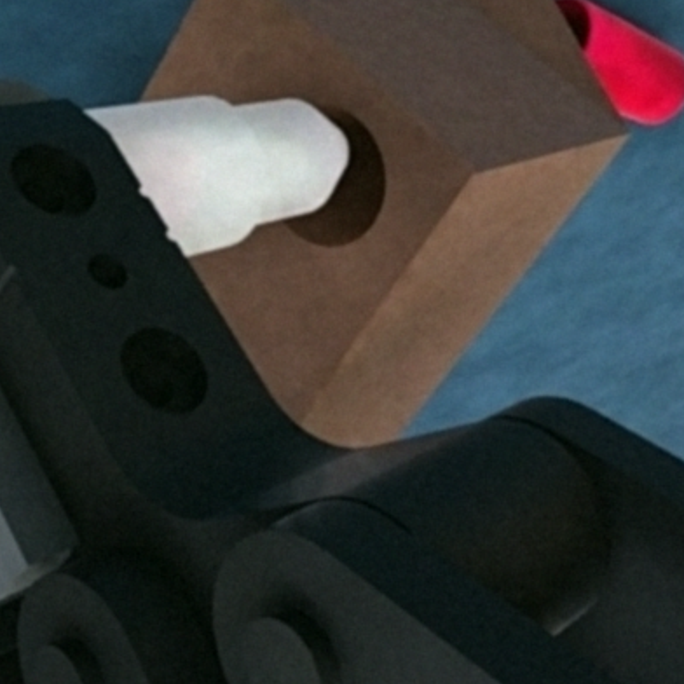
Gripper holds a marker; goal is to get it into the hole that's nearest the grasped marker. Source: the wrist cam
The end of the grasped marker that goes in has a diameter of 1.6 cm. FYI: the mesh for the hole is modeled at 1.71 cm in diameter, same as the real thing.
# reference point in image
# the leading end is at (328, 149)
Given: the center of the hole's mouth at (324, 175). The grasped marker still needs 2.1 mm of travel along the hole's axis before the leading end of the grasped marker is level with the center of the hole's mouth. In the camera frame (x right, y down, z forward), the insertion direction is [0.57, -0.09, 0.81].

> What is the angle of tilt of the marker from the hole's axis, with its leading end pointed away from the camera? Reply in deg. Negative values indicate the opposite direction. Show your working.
If it were straight, the marker would be seen about 34° from end-on
It's seen about 41° from end-on
Its back end leans 41 - 34 = 7° away from the camera, so its leading end points toward the camera
So: -7
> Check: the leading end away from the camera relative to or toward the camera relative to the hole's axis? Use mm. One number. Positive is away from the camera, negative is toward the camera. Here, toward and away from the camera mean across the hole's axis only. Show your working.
Leading end at (328, 149), hole at (324, 175)
Gap along the axis ≈ 2.1 mm
Pushed straight in, it lands at (338, 148)
Its miss has a component of 19.3 px toward the camera
Scale that way ≈ 7.0 px/mm
Offset = 19.3 / 7.0 = 2.8 mm
So: -2.8
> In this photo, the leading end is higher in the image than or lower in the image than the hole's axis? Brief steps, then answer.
Leading end at (328, 149), hole at (324, 175)
Gap along the axis ≈ 2.1 mm
Pushed straight in, it lands at (338, 148)
Its miss has a component of 24.5 px up in the image
Scale that way ≈ 8.43 px/mm
Offset = 24.5 / 8.43 = 2.9 mm
So: Higher
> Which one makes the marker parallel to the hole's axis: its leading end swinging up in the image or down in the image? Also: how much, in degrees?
0 degrees
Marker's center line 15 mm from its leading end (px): (238, 167)
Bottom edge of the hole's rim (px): (338, 246)
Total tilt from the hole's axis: 8 degrees
